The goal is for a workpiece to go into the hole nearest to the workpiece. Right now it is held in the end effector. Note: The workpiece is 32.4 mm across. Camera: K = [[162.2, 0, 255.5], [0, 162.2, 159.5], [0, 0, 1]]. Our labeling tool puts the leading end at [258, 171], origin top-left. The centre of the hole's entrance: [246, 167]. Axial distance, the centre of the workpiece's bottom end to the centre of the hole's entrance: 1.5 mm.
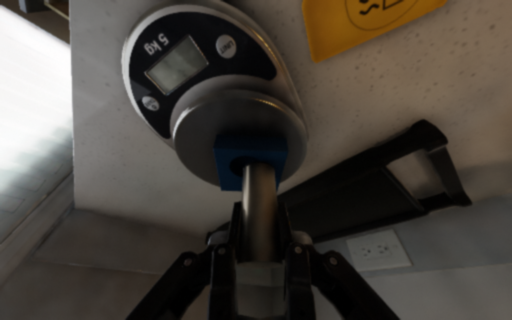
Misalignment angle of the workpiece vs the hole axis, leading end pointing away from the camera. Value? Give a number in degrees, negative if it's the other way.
-2
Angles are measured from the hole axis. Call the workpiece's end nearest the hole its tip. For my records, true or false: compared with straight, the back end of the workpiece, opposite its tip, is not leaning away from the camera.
False
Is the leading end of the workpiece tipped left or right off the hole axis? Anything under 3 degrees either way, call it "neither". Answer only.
neither
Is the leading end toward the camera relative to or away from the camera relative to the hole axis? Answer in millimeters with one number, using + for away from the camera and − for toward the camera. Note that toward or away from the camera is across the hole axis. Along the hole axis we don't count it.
3.0
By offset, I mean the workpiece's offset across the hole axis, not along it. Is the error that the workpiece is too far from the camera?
Yes
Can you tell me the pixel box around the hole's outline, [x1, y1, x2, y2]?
[229, 155, 263, 177]
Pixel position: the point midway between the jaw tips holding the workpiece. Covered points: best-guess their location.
[259, 209]
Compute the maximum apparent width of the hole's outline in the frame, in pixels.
34 px
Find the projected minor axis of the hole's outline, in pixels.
22 px
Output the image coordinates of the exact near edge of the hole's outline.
[246, 155]
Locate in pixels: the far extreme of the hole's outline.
[246, 177]
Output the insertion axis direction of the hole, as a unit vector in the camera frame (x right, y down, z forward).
[0.02, -0.74, 0.68]
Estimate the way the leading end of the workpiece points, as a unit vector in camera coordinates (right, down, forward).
[0.00, -0.76, 0.65]
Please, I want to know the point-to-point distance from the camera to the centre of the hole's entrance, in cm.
16.4 cm
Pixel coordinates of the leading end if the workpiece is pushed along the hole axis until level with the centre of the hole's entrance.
[258, 170]
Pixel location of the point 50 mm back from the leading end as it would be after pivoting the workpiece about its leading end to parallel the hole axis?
[258, 219]
